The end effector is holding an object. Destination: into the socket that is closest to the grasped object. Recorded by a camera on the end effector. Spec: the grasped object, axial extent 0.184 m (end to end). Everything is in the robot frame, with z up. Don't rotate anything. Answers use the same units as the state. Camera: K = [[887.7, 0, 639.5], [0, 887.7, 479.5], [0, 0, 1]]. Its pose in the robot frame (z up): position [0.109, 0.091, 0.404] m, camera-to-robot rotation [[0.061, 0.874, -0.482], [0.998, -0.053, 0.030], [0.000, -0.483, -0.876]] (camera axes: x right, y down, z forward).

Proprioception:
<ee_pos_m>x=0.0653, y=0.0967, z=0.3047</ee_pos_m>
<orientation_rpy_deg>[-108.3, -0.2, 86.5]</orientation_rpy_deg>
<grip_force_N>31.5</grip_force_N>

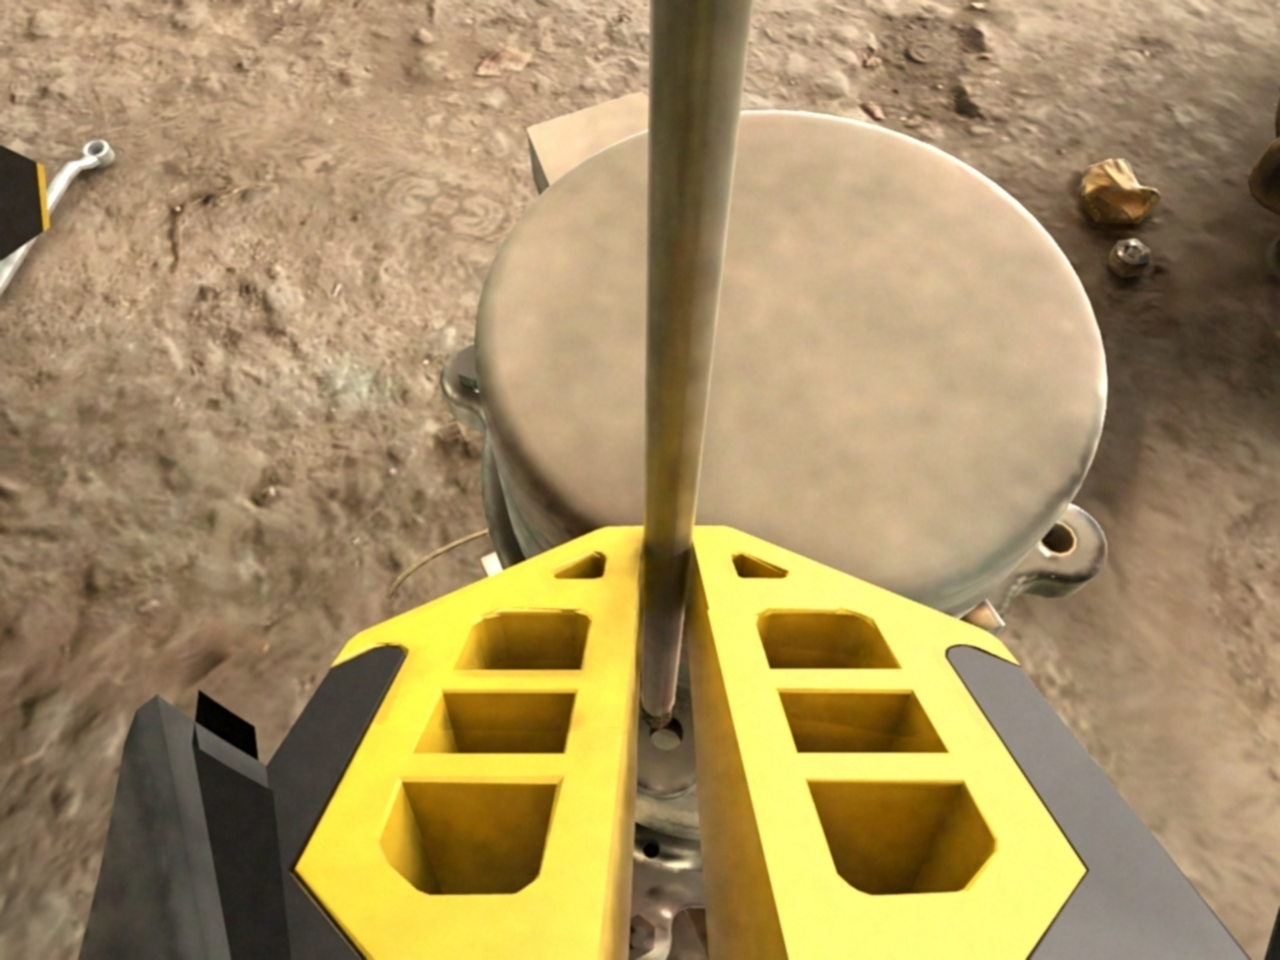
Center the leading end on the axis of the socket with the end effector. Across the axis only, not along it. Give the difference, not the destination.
x=0.0025, y=0.0015, z=0.0000
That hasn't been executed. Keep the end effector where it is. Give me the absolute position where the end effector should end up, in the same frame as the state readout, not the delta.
x=0.0653, y=0.0967, z=0.3047
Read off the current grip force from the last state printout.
31.5 N
